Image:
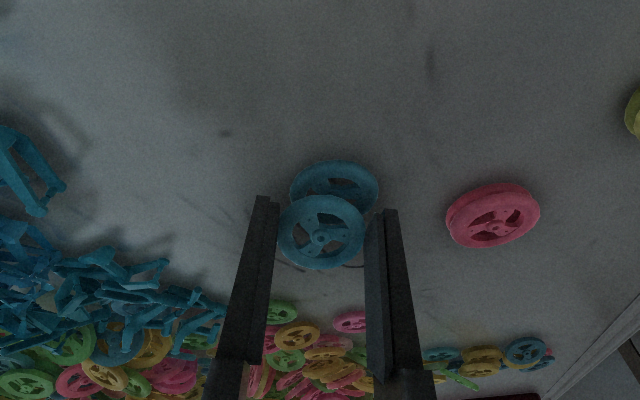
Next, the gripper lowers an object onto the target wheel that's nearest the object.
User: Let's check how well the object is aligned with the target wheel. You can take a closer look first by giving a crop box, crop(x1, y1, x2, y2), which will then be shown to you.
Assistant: crop(210, 120, 390, 300)
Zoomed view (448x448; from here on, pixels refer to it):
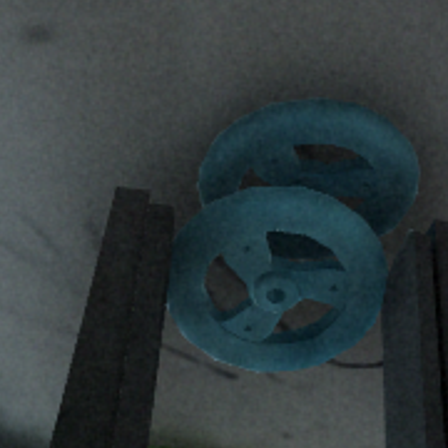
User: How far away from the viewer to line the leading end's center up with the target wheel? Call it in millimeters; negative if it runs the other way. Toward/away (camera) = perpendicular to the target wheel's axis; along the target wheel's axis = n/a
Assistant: -7
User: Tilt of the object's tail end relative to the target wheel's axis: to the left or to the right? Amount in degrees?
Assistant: Right, 1°
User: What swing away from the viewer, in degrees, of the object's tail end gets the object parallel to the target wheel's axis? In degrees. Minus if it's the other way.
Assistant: 16
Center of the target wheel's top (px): (310, 200)
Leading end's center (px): (274, 273)
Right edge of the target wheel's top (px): (420, 193)
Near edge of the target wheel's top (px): (307, 119)
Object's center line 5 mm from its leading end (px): (275, 296)
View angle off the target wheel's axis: 49°
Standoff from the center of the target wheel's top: 7 mm
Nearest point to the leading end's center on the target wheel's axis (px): (313, 237)
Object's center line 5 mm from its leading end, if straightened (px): (276, 303)
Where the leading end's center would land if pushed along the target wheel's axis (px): (273, 236)
